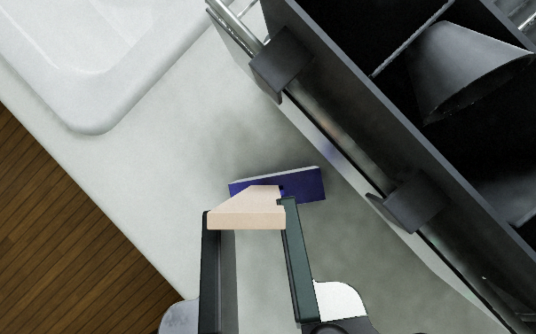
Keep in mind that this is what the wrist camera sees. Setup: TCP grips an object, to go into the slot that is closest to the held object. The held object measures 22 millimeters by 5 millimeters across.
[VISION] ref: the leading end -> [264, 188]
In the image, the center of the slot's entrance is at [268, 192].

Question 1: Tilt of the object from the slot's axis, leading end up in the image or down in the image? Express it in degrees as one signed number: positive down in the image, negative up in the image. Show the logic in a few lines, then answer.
Leading end at [264, 188]
50 mm back along its center line: [261, 193]
If it were straight, that would be at [256, 198]
The difference has a component of 4.8 px up in the image
At about 1.63 px/mm, that's 4.8 / 1.63 = 2.9 mm
Its tail end leans asin(2.9 / 50) = 3° that way, so its leading end points down in the image
Answer: 3
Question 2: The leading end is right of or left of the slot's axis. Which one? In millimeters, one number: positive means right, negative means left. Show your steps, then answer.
Leading end at [264, 188], slot at [268, 192]
Gap along the axis ≈ 8.1 mm
Pushed straight in, it lands at [265, 187]
Its miss has a component of 3.3 px left
Scale that way ≈ 1.19 px/mm
Offset = 3.3 / 1.19 = 2.8 mm
Answer: -2.8
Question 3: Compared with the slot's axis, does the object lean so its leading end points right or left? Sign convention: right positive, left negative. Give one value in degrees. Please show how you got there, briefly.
Leading end at [264, 188]
50 mm back along its center line: [261, 193]
If it were straight, that would be at [256, 198]
The difference has a component of 4.9 px right
At about 1.64 px/mm, that's 4.9 / 1.64 = 3.0 mm
Its tail end leans asin(3.0 / 50) = 3° that way, so its leading end points left
Answer: -3
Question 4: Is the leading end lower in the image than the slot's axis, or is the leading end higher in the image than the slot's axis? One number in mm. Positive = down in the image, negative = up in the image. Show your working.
Leading end at [264, 188], slot at [268, 192]
Gap along the axis ≈ 8.1 mm
Pushed straight in, it lands at [265, 187]
Its miss has a component of 5.6 px up in the image
Scale that way ≈ 1.18 px/mm
Offset = 5.6 / 1.18 = 4.7 mm
Answer: -4.7
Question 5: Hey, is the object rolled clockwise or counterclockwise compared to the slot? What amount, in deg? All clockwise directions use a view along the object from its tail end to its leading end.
clockwise, 10 degrees
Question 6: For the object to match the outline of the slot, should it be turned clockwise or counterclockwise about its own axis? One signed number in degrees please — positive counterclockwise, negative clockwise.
10
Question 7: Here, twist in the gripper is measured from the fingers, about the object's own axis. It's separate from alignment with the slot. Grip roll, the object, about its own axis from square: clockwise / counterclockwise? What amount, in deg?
clockwise, 9 degrees
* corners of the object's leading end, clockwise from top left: [250, 185], [278, 185], [278, 191], [250, 191]
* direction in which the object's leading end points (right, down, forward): [0.02, -0.01, 1.00]
